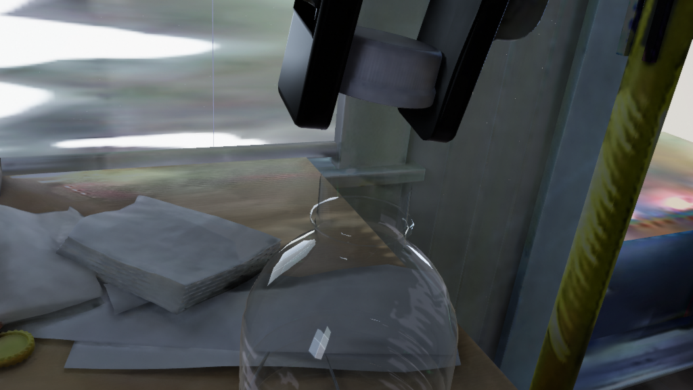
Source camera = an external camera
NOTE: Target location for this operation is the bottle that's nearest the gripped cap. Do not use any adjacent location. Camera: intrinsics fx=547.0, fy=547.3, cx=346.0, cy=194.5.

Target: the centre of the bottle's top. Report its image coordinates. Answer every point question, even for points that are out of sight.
(362, 215)
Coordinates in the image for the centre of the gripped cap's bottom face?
(373, 89)
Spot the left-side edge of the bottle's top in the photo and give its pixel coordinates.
(310, 209)
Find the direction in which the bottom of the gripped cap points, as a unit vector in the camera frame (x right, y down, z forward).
[-0.21, 0.90, 0.38]
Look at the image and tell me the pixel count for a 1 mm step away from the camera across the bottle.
1.7
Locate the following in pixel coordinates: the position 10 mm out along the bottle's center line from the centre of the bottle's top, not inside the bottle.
(366, 180)
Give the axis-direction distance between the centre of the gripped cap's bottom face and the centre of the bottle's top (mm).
33.9 mm
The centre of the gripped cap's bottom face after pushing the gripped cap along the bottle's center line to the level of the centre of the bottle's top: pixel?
(359, 218)
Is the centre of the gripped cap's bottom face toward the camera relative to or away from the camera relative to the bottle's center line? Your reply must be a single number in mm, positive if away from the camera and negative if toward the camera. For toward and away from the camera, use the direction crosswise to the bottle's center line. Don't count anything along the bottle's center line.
-2.0
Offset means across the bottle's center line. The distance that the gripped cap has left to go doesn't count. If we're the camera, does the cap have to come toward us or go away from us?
away from us
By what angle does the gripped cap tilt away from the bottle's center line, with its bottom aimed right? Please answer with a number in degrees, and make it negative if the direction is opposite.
-7
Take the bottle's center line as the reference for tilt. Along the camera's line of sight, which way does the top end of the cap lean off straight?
Away from the camera
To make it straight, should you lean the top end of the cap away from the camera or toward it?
toward
